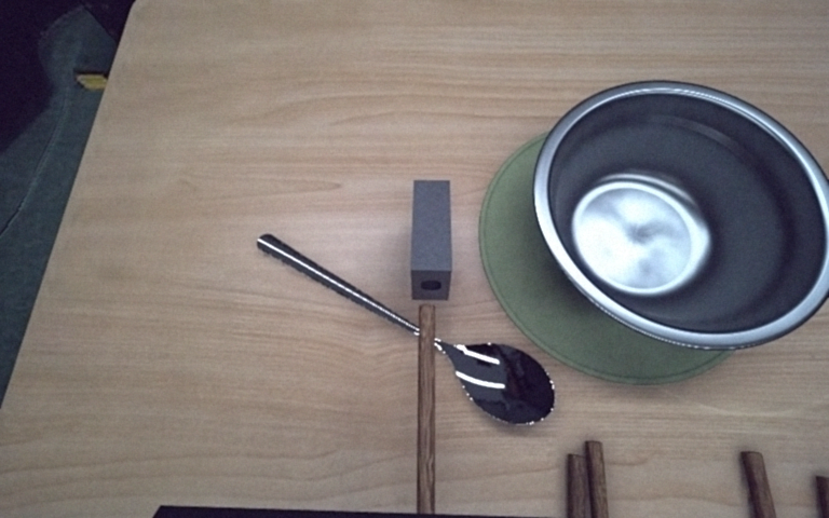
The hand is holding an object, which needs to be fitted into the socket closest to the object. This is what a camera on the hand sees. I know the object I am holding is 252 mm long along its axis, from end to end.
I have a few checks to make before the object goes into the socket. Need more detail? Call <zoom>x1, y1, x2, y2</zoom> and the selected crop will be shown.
<zoom>370, 260, 480, 370</zoom>
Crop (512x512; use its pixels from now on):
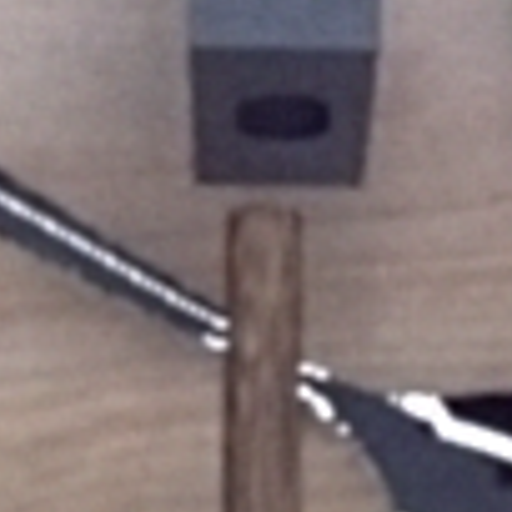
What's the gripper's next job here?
Tilt the object's back end 6° closer to the camera, pivoting on its leading end. Move the object 1.7 mm right. Then guide it straight in.
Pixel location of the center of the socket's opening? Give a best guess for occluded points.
(282, 118)
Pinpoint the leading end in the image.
(263, 214)
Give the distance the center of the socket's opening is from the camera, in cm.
18.3 cm
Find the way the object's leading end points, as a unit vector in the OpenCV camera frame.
[0.02, -0.89, 0.45]
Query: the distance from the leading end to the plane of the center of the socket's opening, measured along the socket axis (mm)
10.5 mm
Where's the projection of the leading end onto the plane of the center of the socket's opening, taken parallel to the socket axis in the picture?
(264, 117)
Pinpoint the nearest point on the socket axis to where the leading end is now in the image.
(281, 215)
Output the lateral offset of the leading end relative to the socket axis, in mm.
1.7 mm
